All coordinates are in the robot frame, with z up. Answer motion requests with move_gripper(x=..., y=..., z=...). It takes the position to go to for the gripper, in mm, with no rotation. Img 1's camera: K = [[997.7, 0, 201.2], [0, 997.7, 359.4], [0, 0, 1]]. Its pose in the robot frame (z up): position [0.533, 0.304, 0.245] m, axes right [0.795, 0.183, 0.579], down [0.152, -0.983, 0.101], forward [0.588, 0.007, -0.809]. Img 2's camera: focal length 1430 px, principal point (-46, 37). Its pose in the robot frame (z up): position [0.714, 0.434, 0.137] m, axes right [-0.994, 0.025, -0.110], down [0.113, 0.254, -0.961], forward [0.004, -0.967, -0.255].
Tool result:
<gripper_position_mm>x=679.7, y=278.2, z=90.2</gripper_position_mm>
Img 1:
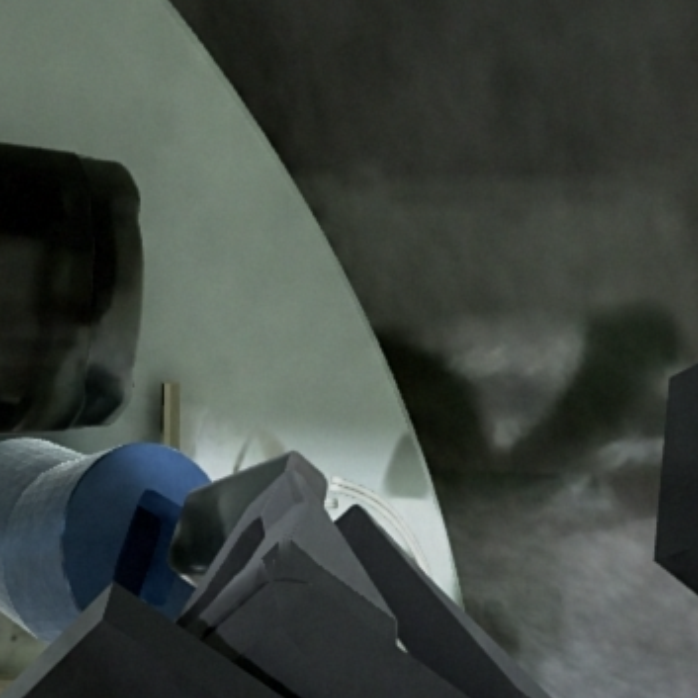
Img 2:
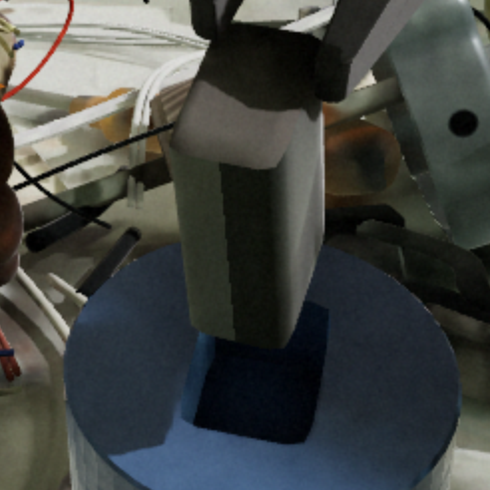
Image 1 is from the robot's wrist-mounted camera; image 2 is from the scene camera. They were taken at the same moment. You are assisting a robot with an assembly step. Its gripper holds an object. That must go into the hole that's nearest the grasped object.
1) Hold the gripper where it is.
move_gripper(x=679.7, y=278.2, z=90.2)
